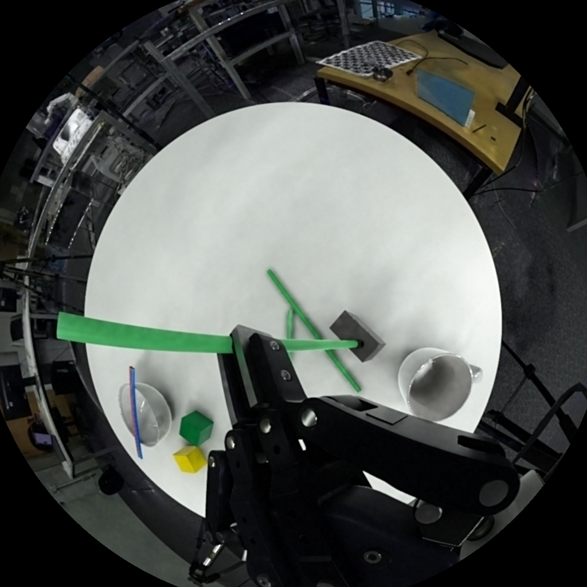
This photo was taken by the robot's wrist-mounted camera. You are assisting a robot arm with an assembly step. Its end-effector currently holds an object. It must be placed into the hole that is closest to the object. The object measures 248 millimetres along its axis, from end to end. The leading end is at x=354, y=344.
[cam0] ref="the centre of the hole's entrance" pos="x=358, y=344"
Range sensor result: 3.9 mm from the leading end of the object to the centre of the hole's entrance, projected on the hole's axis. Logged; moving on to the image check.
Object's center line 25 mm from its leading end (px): x=347, y=344
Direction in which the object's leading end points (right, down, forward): [0.55, 0.20, 0.81]
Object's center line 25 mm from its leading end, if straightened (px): x=347, y=344
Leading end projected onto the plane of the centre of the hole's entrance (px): x=355, y=344
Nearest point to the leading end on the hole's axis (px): x=357, y=344
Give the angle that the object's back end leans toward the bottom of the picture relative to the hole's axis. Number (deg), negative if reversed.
1
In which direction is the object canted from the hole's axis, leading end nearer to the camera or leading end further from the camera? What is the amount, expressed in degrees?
Nearer, 1 degree
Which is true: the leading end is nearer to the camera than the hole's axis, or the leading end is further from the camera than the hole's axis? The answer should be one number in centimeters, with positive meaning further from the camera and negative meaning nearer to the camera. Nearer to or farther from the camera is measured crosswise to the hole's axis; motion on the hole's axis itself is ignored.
0.41
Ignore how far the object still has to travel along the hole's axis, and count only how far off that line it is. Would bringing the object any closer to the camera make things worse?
No
